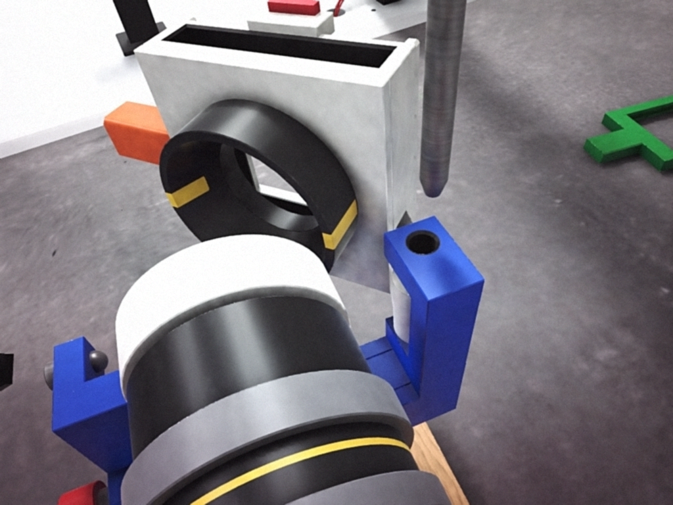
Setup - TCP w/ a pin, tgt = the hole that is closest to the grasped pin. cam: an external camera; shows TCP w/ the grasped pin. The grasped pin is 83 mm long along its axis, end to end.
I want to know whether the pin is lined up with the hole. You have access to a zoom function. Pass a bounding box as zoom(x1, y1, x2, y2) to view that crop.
zoom(340, 80, 570, 310)
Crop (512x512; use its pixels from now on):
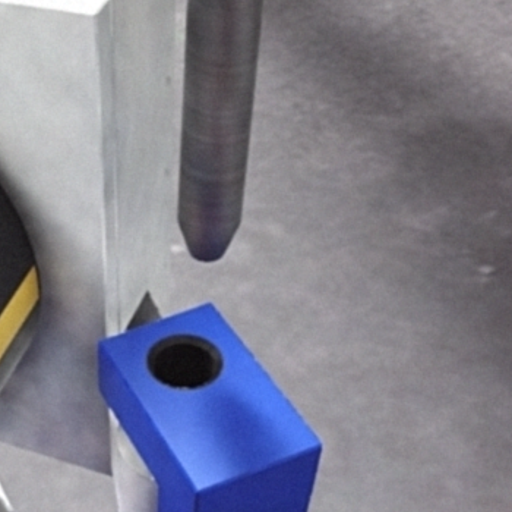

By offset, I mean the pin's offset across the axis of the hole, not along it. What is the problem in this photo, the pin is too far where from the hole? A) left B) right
B

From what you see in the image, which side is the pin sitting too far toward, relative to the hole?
The right

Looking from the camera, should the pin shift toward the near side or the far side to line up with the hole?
Near side

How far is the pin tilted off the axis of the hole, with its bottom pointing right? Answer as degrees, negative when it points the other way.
0.4
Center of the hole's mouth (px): (184, 361)
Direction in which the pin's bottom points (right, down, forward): [0.09, 0.66, 0.75]
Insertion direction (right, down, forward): [0.09, 0.66, 0.75]

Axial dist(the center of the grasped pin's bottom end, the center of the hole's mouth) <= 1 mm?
No
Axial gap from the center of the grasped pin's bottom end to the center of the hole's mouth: 14.6 mm
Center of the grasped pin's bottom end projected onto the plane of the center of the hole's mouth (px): (199, 340)
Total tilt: 0.4 deg
